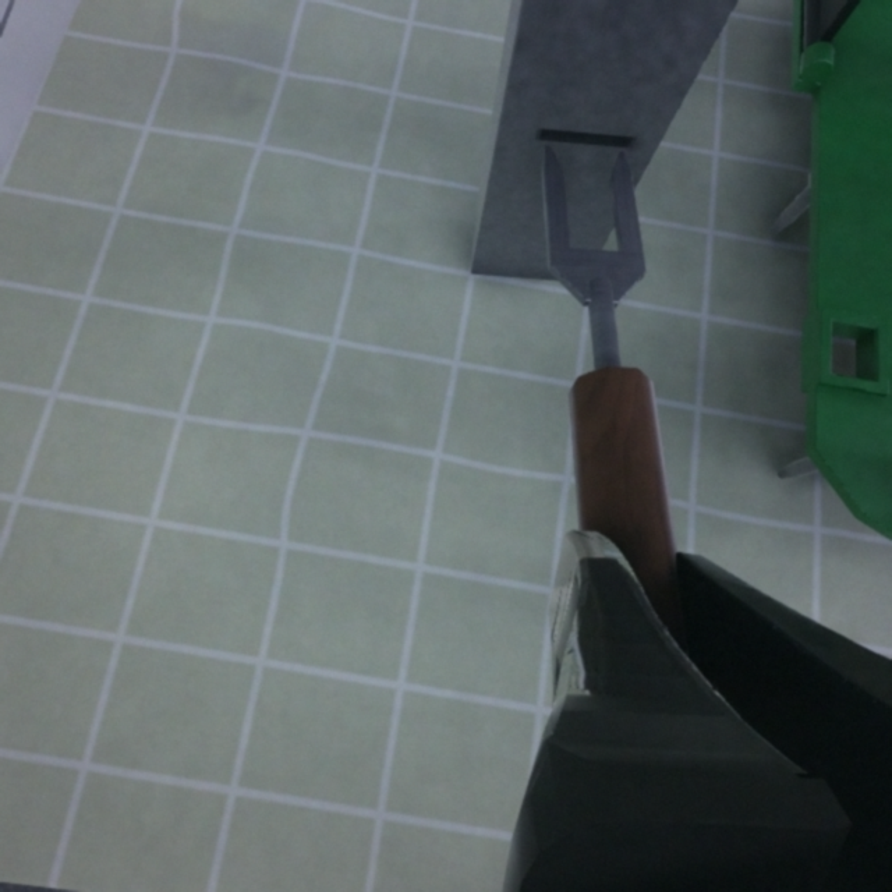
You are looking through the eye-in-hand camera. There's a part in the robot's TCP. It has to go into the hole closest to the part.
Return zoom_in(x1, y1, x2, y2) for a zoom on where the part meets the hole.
zoom_in(370, 50, 790, 470)
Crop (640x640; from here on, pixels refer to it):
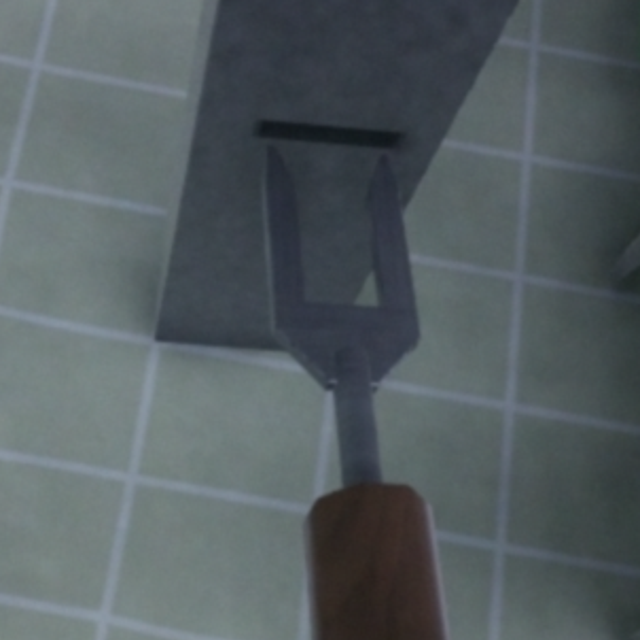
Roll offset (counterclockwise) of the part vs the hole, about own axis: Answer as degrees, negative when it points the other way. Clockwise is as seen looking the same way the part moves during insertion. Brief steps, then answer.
Across its leading end, its midline runs from (265, 150) to (387, 160)
Matched to the hole, that would run from (264, 151) to (387, 159)
So it's rolled about 1° clockwise
Answer: -1
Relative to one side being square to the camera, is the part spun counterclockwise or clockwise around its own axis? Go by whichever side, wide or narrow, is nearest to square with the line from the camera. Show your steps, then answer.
Across its leading end, its midline runs from (265, 150) to (387, 160)
Square to the camera, that would run from (264, 169) to (391, 140)
So it's rolled about 21° clockwise
Answer: clockwise
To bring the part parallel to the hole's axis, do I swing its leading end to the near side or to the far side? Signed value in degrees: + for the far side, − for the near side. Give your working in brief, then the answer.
If it were straight, the part would be seen about 50° from end-on
It's seen about 41° from end-on
Its tail end leans 50 - 41 = 9° to the near side, so its leading end points to the far side
Answer: -9
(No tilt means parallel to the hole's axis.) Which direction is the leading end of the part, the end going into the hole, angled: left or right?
left
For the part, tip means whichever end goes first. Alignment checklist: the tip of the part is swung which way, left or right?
left
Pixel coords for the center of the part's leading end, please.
(326, 155)
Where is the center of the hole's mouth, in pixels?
(329, 134)
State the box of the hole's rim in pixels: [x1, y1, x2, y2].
[257, 120, 401, 148]
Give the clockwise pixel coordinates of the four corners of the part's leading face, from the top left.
(266, 143), (390, 154), (385, 166), (263, 156)
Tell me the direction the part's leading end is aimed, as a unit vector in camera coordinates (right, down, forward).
[0.01, -0.91, 0.42]
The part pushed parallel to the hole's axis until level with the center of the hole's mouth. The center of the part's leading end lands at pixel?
(326, 127)
